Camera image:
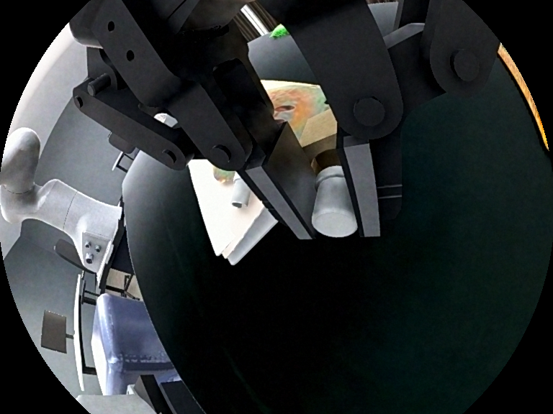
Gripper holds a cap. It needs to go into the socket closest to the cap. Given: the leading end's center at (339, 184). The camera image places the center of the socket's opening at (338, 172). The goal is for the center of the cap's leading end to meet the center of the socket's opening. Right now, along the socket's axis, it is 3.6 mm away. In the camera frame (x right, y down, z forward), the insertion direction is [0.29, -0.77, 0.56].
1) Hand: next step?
Shift the cap 2.8 mm toward the viewer. Then push it straight in.
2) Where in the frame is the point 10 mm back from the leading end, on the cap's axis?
(337, 204)
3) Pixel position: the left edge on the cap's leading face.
(315, 181)
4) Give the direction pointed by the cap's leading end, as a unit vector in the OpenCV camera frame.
[0.28, -0.76, 0.59]
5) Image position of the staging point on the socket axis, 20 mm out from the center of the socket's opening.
(333, 214)
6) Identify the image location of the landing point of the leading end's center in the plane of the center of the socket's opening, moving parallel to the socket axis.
(339, 178)
